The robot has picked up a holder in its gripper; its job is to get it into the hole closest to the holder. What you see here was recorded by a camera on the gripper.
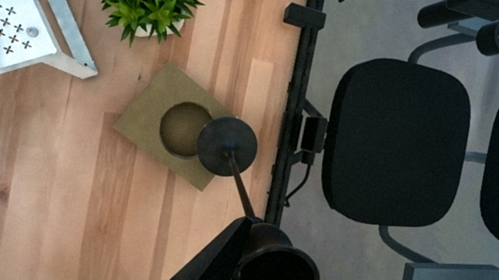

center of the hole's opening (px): [189, 130]
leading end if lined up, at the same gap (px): [190, 132]
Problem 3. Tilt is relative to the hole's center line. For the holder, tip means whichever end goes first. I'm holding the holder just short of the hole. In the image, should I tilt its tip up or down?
Down
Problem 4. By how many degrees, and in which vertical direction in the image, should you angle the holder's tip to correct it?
7° down
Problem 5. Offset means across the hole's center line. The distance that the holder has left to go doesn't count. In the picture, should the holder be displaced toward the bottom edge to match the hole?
No
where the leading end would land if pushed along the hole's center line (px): [222, 143]
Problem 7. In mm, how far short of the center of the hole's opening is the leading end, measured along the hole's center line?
Can't tell exactly from nearly end-on: about 11 to 47 mm. A side view would help.
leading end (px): [227, 146]
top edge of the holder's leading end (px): [227, 116]
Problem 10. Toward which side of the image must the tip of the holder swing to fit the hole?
Left
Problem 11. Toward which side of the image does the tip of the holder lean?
Right
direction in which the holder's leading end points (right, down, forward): [-0.15, -0.19, 0.97]
